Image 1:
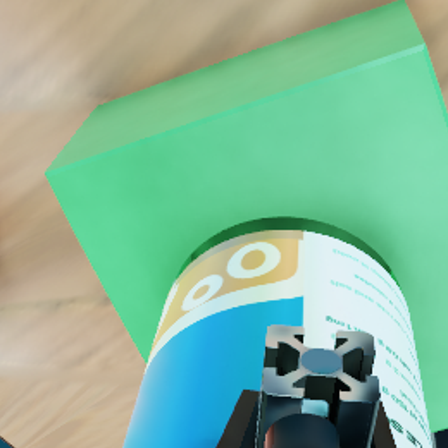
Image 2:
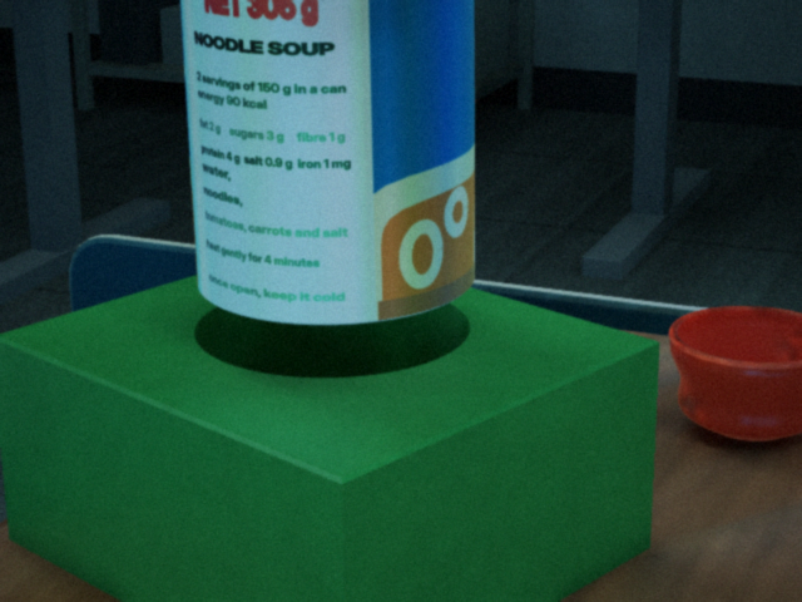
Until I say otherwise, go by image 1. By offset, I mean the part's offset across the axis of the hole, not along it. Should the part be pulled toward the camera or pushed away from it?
pushed

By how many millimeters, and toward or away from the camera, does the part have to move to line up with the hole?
4 mm away from the camera.

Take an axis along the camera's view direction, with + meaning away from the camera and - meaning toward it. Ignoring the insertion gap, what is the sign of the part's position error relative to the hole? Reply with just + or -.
-
